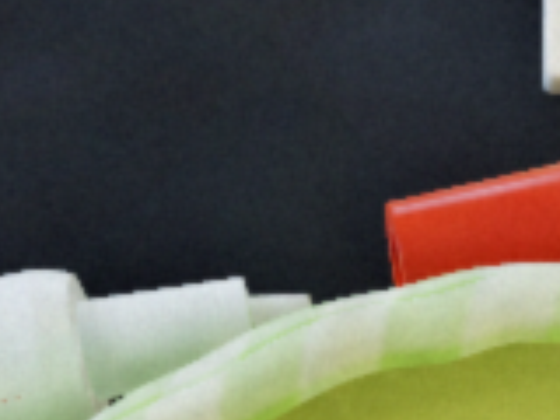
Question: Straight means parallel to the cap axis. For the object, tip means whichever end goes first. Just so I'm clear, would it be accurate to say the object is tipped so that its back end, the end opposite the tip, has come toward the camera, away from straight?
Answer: Yes

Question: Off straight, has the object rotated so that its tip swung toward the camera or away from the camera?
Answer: Away from the camera

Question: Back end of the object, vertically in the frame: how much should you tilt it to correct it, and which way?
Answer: 2.5°, up
